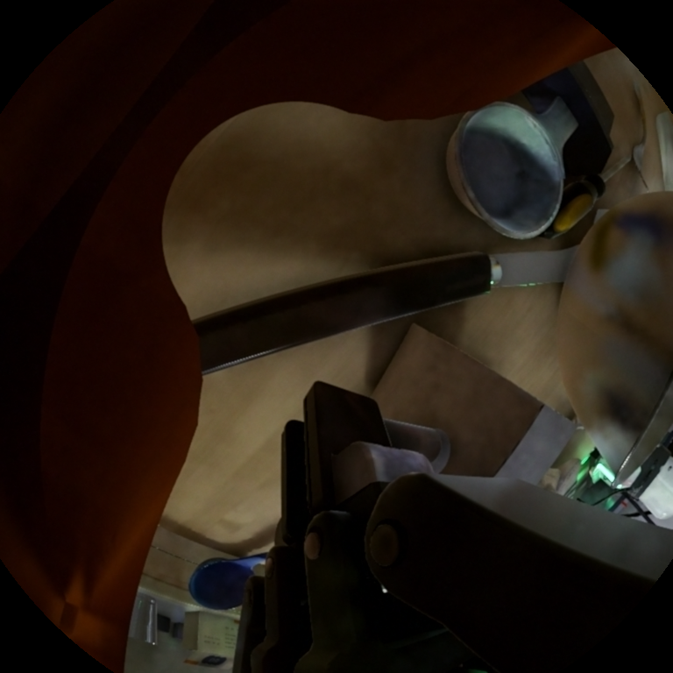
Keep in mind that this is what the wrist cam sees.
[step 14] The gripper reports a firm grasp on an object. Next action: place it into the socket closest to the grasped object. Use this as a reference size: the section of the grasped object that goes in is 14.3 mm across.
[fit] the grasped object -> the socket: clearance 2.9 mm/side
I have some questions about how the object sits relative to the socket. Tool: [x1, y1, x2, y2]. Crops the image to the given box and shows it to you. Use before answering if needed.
[380, 390, 480, 490]
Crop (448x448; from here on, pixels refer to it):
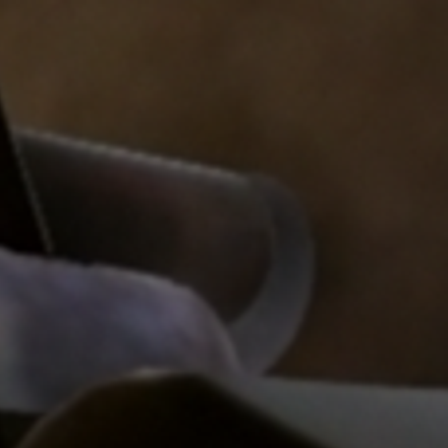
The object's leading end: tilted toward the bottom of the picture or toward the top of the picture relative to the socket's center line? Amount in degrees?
up, 5 deg
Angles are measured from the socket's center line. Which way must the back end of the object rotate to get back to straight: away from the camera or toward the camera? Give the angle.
Away from the camera, 6°
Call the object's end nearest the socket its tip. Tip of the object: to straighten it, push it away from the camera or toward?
Toward
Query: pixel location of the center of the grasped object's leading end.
x=214, y=251
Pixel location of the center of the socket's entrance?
x=227, y=282
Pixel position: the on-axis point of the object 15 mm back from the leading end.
x=92, y=235
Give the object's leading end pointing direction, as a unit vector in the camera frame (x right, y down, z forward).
[0.85, 0.33, 0.42]
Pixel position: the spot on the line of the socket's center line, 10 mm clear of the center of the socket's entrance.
x=144, y=262
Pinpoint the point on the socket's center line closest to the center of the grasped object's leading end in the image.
x=208, y=277
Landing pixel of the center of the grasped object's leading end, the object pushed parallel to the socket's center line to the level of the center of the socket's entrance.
x=233, y=256
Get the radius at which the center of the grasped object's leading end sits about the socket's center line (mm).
2.4 mm
